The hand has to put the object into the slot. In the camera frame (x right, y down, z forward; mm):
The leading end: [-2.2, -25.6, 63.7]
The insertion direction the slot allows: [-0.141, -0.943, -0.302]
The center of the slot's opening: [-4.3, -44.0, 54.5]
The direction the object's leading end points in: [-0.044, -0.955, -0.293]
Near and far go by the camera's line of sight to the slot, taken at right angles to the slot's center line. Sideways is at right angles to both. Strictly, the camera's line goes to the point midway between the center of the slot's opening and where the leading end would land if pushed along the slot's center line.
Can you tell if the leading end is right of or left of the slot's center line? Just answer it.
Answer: left

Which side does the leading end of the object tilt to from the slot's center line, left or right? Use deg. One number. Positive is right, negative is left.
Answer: +6

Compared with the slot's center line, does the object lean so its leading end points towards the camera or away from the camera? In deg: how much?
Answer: 1° away

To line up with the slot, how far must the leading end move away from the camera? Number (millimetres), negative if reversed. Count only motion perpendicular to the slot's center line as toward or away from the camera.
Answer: -3.2
